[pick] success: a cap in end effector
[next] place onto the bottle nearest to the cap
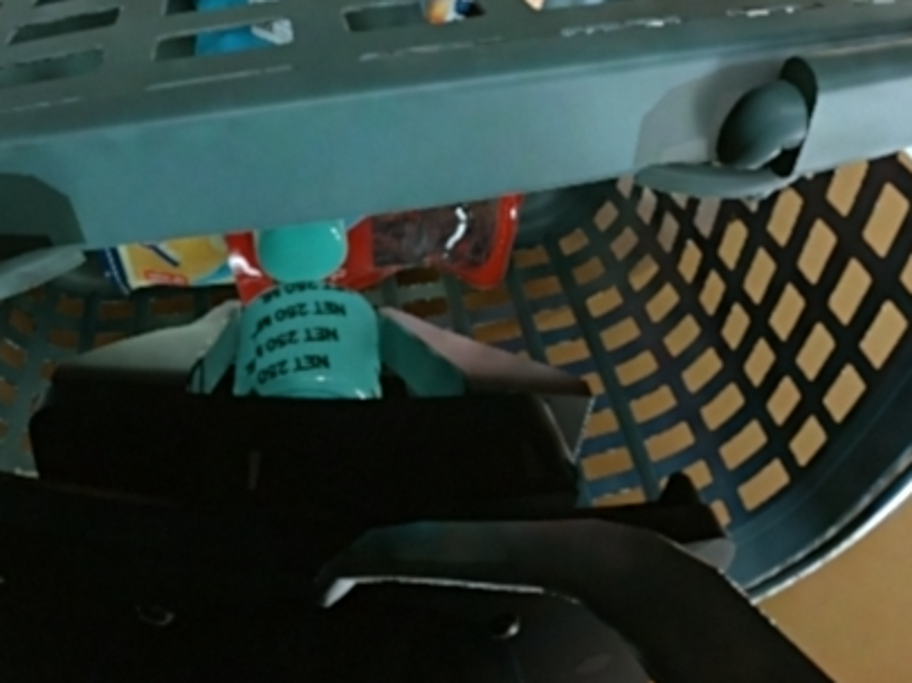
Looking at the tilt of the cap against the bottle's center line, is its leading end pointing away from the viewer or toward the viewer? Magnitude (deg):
1° away

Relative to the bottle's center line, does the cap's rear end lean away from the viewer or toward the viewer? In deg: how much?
1° toward

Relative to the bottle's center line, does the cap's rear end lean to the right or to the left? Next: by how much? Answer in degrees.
5° left

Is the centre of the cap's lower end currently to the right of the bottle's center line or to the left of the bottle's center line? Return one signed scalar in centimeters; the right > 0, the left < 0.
-0.1

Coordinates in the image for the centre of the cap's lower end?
[308, 324]

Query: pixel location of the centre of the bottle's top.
[302, 254]

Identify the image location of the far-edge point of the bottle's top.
[305, 285]

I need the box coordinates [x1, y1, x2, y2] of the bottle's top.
[257, 220, 346, 285]

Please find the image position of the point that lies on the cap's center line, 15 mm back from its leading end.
[307, 374]

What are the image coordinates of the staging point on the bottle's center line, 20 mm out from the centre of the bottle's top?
[309, 311]

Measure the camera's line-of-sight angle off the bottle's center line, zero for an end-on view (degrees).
45

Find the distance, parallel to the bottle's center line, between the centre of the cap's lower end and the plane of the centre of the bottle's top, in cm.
2.4 cm

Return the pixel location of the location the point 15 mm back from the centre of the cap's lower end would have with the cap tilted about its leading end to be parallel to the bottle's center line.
[313, 374]

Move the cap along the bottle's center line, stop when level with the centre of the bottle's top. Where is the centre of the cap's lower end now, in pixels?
[299, 255]
